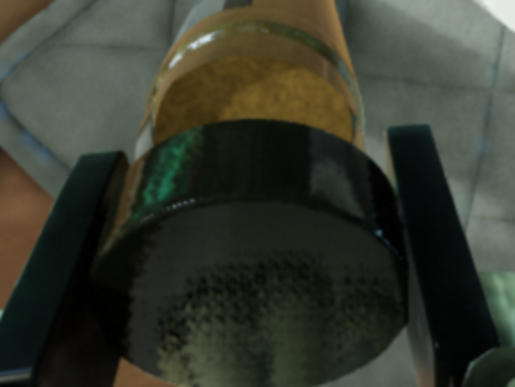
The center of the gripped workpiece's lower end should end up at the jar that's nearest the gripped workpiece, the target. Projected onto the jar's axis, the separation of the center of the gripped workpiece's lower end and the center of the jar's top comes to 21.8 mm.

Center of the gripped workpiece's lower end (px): (256, 226)
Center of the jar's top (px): (254, 137)
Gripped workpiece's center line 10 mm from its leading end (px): (253, 286)
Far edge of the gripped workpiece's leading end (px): (247, 312)
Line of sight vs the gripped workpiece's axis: 51°
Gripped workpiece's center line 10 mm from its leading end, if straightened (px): (253, 273)
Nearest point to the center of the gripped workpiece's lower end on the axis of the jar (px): (246, 208)
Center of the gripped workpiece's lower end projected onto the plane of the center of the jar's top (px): (261, 152)
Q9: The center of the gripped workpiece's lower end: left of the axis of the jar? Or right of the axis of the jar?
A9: Right
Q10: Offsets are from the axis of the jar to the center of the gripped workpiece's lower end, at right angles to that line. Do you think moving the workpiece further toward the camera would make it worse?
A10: No
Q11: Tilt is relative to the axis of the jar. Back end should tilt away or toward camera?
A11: toward
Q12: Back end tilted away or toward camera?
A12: away
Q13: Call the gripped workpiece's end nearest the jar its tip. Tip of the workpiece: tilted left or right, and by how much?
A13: Left by 2°
